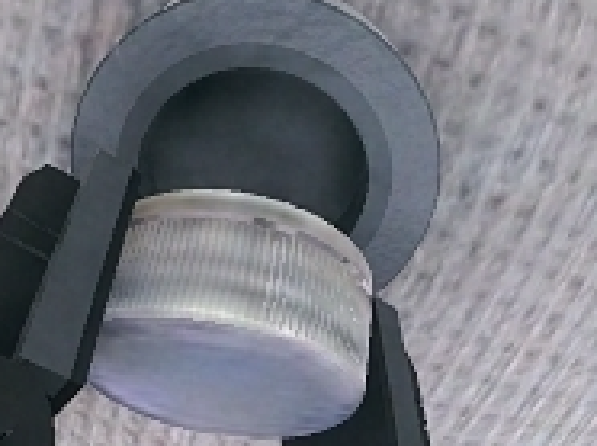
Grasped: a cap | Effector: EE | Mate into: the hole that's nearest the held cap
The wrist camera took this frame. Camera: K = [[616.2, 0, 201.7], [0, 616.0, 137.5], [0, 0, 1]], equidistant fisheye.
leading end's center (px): x=232, y=279
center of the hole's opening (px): x=251, y=182
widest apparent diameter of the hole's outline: 231 px
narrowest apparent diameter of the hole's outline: 212 px
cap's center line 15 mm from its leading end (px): x=214, y=373
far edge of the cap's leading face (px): x=221, y=339
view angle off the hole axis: 24 deg
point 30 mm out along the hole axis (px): x=236, y=270
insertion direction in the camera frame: [0.14, -0.33, 0.93]
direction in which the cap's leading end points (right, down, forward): [0.19, -0.69, 0.69]
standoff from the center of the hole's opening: 26.0 mm
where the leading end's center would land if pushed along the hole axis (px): x=246, y=202
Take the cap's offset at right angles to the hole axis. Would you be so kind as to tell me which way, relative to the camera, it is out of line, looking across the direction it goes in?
Away from the camera
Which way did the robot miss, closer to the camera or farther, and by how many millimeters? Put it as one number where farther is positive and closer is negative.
+4.2 mm
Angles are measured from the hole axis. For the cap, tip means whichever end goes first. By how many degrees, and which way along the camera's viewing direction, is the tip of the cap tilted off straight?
25° toward the camera
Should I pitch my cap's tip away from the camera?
Yes.
